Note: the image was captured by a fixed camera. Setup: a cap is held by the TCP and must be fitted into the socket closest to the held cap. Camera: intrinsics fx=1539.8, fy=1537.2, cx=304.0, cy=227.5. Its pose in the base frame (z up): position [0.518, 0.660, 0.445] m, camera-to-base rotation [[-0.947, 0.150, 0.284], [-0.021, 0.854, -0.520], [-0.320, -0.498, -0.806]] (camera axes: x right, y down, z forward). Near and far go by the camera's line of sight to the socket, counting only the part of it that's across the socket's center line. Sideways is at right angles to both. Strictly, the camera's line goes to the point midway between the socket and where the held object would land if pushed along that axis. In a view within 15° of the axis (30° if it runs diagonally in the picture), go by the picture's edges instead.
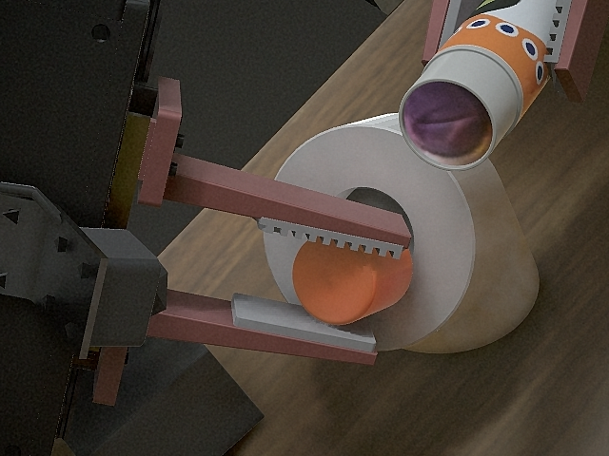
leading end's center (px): (370, 264)
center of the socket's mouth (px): (365, 239)
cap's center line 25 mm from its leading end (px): (331, 280)
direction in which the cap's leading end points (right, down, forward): [0.48, -0.16, 0.86]
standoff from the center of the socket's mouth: 5 mm
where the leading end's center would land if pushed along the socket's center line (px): (376, 261)
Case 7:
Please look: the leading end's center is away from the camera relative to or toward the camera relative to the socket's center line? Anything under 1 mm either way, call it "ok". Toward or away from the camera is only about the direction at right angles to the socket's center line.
ok
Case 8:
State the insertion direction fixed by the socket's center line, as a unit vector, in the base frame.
[-0.19, -0.61, -0.77]
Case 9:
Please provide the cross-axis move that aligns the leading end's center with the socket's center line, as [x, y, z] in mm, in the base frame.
[2.4, -5.8, 4.0]
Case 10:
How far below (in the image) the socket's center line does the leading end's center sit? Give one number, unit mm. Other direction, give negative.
7
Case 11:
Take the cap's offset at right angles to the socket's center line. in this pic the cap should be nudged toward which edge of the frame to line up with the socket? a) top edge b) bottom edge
a
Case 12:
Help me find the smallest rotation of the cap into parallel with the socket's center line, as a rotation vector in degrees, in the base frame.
[-1, -2, 2]
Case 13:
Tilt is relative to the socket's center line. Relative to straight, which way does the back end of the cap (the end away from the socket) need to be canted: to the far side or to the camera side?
Camera side
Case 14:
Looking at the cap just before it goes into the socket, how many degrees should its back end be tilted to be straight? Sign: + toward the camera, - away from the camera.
+2.5°
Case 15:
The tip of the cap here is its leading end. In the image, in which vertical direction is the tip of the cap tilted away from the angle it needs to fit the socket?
Down
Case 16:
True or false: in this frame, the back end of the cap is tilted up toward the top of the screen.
True
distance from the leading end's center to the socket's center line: 7 mm
